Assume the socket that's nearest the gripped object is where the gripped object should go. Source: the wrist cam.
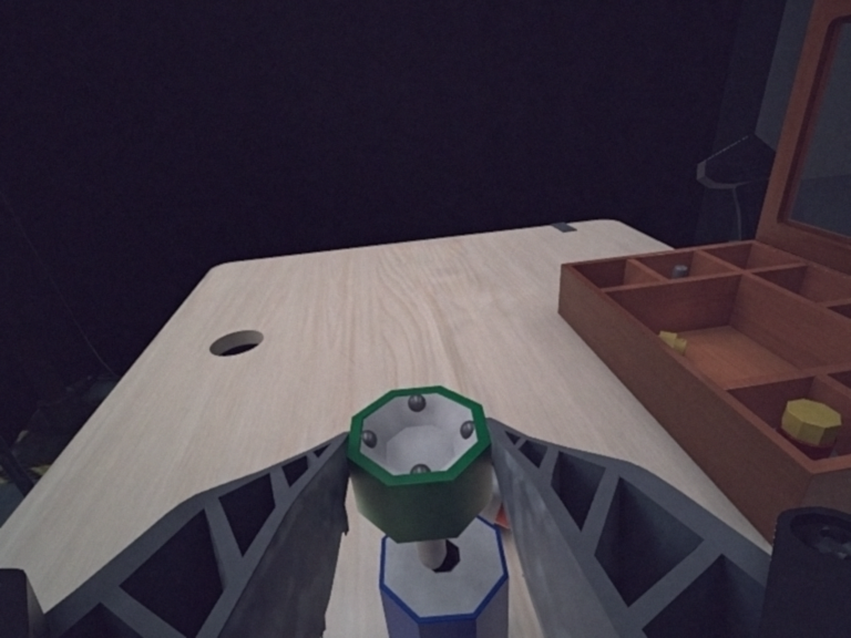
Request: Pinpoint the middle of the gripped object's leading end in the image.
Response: (432,559)
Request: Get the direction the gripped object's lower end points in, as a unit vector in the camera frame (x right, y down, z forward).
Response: [0.08, 0.88, 0.47]
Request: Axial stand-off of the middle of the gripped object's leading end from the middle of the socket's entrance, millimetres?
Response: 10.3 mm
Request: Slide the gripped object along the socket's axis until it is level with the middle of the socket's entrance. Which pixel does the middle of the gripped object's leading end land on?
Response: (435,583)
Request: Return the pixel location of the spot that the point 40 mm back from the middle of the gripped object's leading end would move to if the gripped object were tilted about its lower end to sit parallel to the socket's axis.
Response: (420,444)
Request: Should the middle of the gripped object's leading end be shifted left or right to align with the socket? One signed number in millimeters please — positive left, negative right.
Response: -2.8
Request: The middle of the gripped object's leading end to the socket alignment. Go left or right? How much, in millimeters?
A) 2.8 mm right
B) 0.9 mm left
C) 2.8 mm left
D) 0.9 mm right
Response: A
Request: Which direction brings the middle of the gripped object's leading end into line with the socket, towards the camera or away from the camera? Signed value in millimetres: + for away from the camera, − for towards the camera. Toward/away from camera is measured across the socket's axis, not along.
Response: 8.0
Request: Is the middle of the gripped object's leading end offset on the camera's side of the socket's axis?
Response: yes
